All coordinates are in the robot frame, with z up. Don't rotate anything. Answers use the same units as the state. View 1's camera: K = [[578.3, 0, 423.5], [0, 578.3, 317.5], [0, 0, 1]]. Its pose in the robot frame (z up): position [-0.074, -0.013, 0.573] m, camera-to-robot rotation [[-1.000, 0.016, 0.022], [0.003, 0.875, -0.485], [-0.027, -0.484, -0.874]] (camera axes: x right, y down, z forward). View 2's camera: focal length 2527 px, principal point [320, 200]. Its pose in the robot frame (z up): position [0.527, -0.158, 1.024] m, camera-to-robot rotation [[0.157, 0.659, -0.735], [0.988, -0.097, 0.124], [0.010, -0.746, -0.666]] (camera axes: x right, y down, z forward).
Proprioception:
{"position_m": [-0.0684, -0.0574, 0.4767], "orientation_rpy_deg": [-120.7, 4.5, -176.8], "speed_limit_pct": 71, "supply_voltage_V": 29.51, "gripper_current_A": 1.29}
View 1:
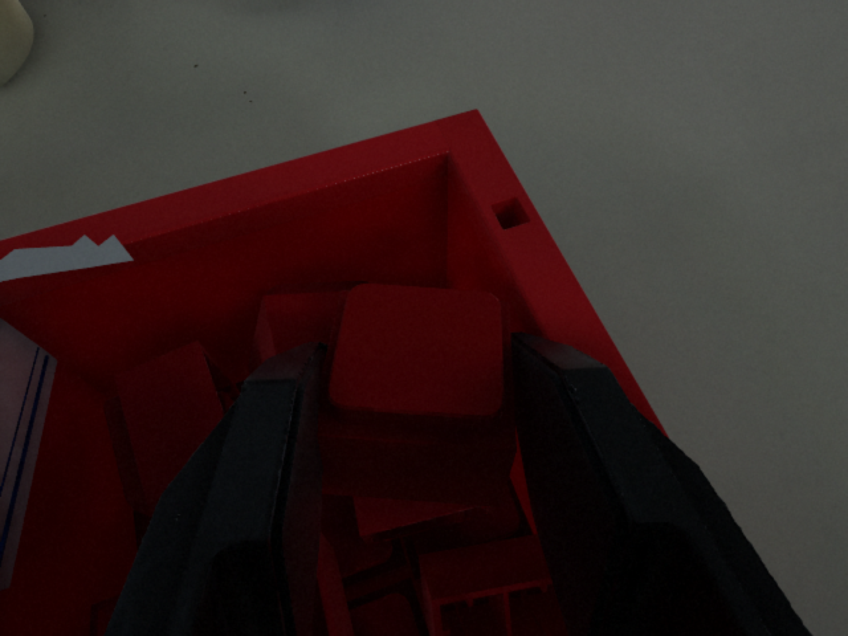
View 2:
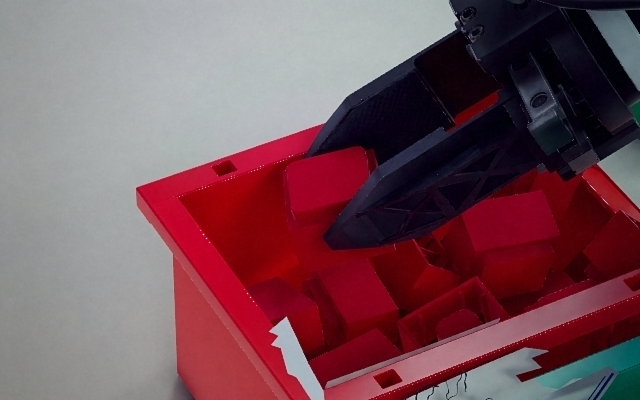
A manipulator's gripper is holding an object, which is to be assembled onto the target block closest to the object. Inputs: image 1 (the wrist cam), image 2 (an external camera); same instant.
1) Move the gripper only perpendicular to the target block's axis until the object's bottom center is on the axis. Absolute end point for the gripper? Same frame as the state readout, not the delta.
[-0.0683, -0.0537, 0.4767]

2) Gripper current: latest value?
1.29 A
